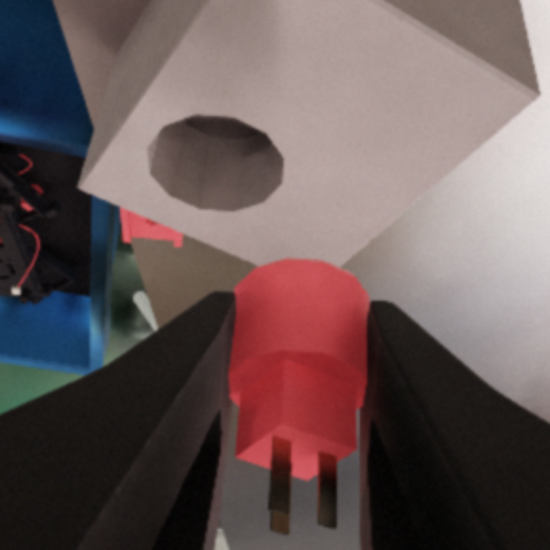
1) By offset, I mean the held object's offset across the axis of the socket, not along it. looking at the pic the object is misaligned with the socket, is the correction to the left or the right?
to the left
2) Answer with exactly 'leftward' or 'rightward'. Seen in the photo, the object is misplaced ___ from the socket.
rightward
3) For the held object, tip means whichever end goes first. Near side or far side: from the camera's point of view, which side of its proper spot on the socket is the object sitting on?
Near side
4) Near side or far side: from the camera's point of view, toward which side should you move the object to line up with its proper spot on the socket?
Far side
